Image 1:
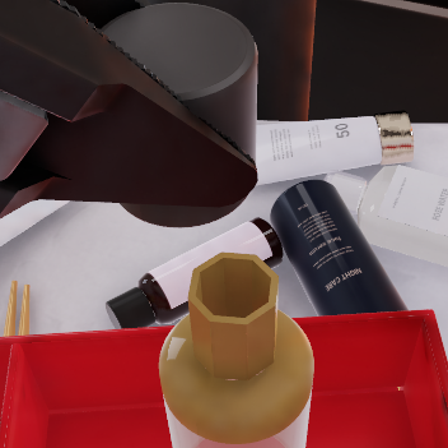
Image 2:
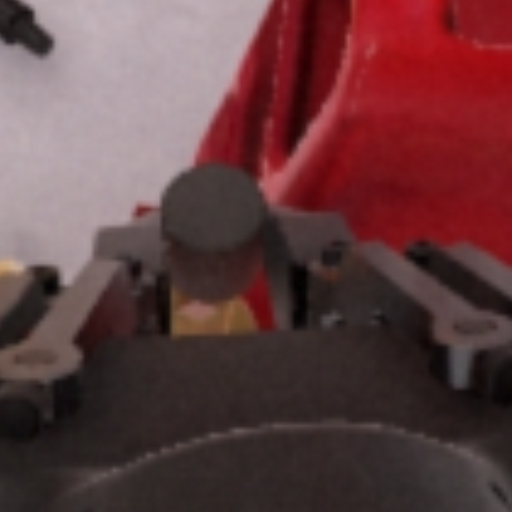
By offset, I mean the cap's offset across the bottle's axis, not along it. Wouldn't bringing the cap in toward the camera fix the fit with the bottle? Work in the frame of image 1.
No
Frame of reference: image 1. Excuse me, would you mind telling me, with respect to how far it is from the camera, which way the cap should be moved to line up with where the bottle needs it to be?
Farther from the camera
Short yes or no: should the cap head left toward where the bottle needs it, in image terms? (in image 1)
No
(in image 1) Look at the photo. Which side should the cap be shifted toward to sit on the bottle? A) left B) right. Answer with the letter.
B
